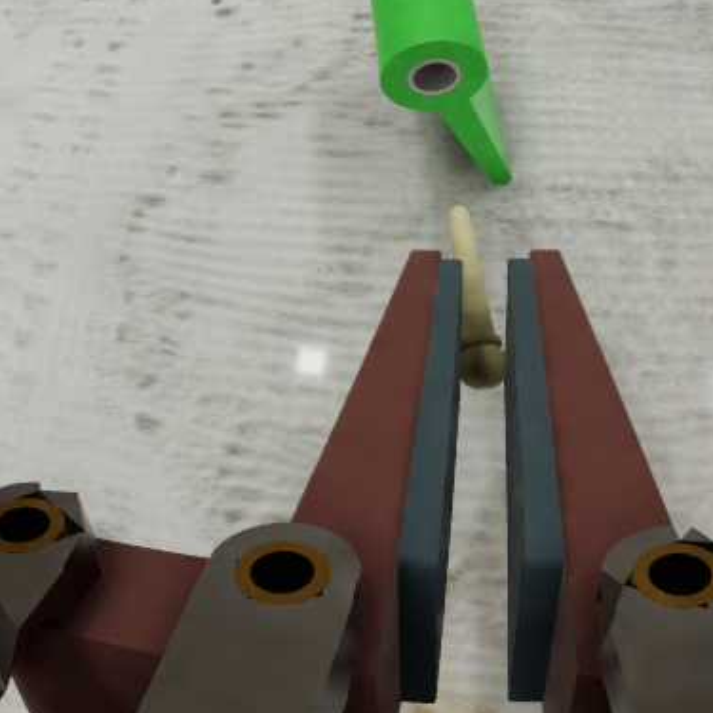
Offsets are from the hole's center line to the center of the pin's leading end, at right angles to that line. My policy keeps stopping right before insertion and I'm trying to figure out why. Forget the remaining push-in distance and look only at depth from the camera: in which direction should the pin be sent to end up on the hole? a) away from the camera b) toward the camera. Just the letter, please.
a
